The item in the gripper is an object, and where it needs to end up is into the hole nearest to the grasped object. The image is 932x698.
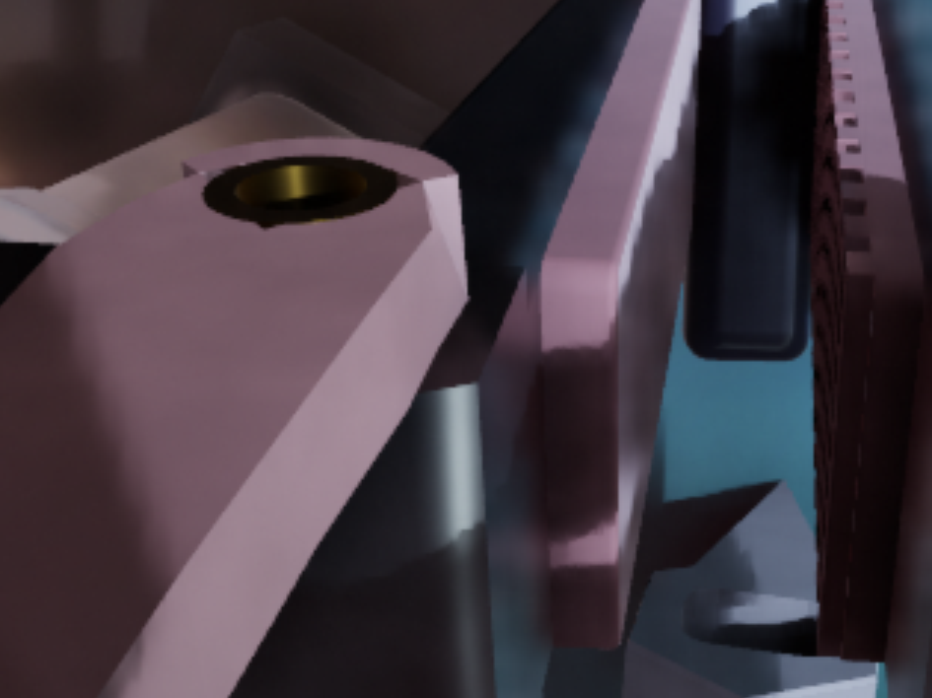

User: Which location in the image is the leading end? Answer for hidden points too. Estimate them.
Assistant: (744, 358)
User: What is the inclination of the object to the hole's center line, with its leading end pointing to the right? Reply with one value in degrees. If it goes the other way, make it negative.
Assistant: 4
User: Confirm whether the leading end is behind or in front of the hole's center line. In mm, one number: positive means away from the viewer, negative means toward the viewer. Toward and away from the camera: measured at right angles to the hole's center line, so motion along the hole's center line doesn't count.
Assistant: 3.9
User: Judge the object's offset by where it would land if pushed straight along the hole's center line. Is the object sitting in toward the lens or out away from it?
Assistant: out
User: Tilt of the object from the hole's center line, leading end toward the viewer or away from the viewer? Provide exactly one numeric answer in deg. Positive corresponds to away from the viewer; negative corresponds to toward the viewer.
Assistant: -10
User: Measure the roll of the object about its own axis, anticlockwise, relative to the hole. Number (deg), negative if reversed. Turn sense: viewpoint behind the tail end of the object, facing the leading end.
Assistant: 14
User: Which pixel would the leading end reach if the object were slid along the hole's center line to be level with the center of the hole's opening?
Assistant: (718, 592)
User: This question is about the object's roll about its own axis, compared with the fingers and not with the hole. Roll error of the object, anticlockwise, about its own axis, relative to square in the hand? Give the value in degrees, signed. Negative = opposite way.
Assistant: 10
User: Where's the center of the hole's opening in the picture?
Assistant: (758, 621)
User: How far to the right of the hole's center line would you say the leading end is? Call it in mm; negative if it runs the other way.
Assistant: -3.7
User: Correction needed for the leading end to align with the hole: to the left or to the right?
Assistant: Right
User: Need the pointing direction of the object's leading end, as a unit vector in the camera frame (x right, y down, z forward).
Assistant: [-0.05, 0.98, 0.20]
